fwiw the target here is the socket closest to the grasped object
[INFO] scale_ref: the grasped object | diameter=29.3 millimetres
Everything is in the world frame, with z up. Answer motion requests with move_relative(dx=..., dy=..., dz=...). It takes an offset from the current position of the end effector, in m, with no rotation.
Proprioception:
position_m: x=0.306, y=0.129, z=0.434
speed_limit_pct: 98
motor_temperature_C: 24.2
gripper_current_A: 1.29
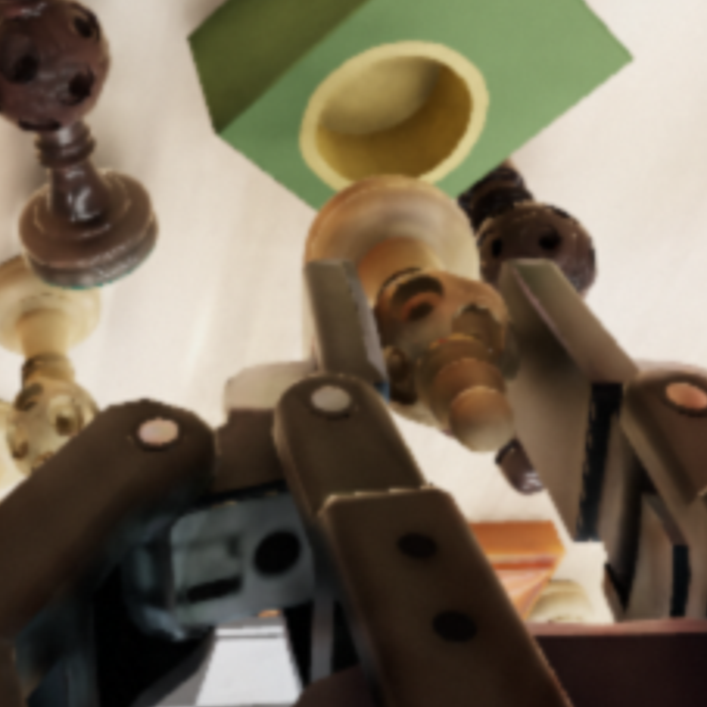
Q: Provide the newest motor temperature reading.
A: 24.2 C

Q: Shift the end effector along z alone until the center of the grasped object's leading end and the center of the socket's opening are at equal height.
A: move_relative(dx=0.000, dy=0.000, dz=-0.029)

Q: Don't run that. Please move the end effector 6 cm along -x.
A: move_relative(dx=-0.060, dy=0.000, dz=0.000)
